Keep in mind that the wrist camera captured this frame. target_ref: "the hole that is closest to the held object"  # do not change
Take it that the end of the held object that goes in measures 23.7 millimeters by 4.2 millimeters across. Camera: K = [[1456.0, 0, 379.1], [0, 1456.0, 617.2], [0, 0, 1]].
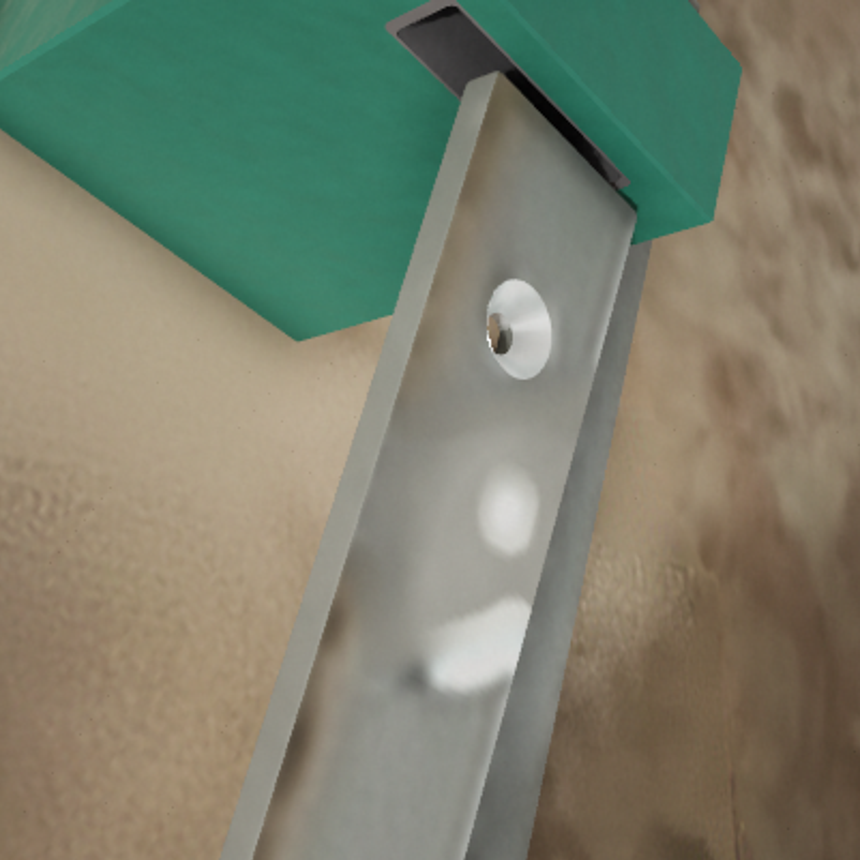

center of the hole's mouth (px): (513,108)
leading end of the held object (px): (556,149)
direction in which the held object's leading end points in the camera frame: [0.28, -0.92, 0.28]
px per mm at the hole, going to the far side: 6.7
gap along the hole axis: 2 mm
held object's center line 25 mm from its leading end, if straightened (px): (504,369)
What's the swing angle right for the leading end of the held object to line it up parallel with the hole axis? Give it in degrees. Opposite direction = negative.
-3
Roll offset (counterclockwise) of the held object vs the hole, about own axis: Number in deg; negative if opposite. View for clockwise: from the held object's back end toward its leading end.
0
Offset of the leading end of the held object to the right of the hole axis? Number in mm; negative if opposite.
5
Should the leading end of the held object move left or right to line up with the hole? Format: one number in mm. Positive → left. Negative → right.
5
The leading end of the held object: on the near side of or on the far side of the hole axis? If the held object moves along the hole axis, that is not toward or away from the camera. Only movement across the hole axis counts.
far side
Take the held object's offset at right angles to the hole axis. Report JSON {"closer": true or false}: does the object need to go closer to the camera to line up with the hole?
{"closer": true}
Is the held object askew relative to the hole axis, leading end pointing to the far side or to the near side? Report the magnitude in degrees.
2 degrees to the near side
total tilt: 3 degrees
